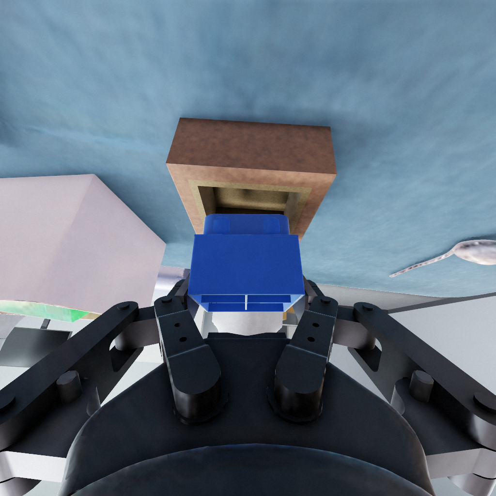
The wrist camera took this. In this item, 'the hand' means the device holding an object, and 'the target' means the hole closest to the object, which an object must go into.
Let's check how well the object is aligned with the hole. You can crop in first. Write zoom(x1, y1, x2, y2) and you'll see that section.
zoom(150, 110, 350, 310)
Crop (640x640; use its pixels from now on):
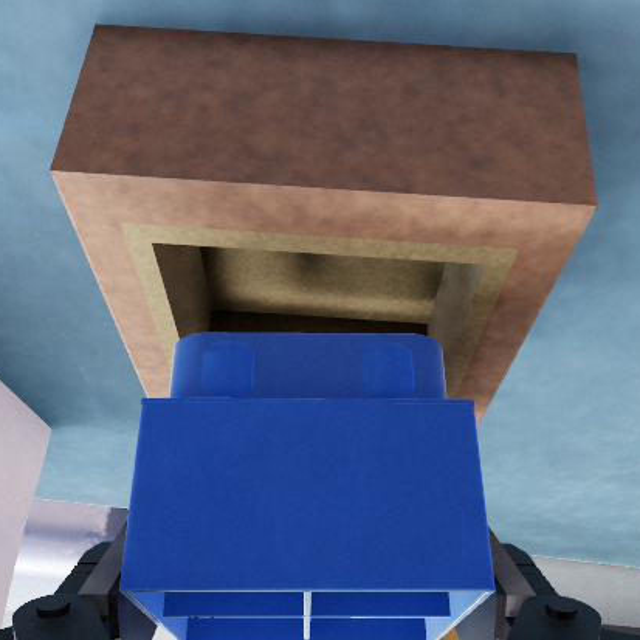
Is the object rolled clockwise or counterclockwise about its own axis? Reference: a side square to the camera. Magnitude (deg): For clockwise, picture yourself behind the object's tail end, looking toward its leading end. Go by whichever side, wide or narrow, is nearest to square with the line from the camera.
0°
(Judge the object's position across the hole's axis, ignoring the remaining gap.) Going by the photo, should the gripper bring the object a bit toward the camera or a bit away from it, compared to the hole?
A bit toward the camera, 4.3 mm.
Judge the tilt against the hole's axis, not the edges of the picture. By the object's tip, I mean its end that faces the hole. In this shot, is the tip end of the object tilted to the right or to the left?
It's tilted to the left.
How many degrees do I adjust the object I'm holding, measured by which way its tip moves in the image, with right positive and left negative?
4°
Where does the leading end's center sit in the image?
[307, 399]
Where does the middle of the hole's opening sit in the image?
[314, 345]
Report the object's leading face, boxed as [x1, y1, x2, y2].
[167, 331, 448, 448]
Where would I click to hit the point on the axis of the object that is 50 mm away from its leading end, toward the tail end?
[307, 605]
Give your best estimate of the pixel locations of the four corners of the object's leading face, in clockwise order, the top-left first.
[167, 331], [448, 332], [409, 448], [204, 447]
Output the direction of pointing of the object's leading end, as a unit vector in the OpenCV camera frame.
[0.00, -0.91, 0.42]
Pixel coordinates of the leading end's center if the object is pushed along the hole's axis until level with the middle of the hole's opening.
[311, 354]
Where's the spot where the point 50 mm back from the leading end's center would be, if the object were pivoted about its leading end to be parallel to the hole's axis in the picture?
[291, 604]
